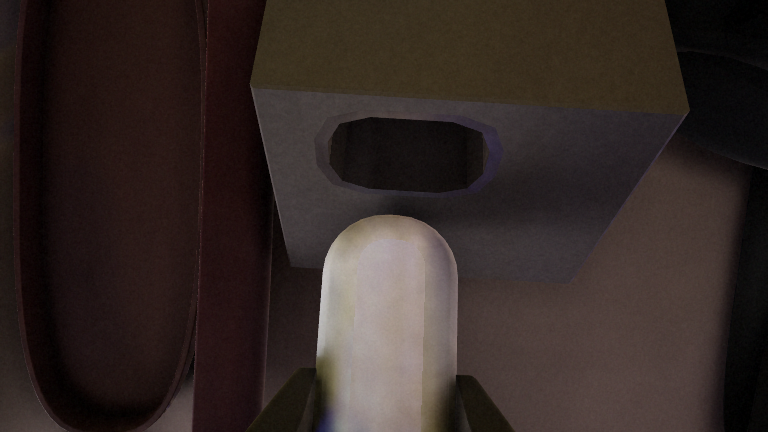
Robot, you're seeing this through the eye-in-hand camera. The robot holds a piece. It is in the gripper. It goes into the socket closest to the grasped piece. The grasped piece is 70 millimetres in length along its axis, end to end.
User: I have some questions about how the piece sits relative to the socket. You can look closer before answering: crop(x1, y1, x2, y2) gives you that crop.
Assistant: crop(170, 12, 590, 432)
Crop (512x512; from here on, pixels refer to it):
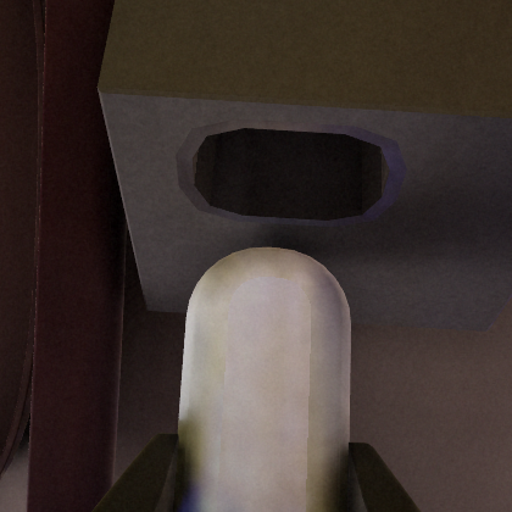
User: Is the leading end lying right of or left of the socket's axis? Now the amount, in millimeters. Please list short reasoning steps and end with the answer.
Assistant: Leading end at (271, 252), socket at (289, 178)
Gap along the axis ≈ 3.1 mm
Pushed straight in, it lands at (272, 234)
Its miss has a component of 14.5 px left
Scale that way ≈ 7.14 px/mm
Offset = 14.5 / 7.14 = 2.0 mm
Answer: left, 2.0 mm
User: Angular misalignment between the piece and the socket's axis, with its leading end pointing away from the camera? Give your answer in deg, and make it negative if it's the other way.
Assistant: -13
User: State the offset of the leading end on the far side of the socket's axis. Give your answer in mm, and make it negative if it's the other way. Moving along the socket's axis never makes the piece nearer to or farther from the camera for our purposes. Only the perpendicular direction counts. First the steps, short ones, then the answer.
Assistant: Leading end at (271, 252), socket at (289, 178)
Gap along the axis ≈ 3.1 mm
Pushed straight in, it lands at (272, 234)
Its miss has a component of 56.9 px farther from the camera
Scale that way ≈ 3.87 px/mm
Offset = 56.9 / 3.87 = 14.7 mm
Answer: +14.7
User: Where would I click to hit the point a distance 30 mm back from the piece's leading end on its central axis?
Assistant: (262, 465)
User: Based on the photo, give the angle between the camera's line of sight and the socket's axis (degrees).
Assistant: 55°
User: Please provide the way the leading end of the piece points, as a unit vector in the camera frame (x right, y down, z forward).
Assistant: [0.05, -0.96, 0.29]
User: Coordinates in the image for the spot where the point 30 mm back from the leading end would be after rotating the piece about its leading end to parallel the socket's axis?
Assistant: (260, 457)
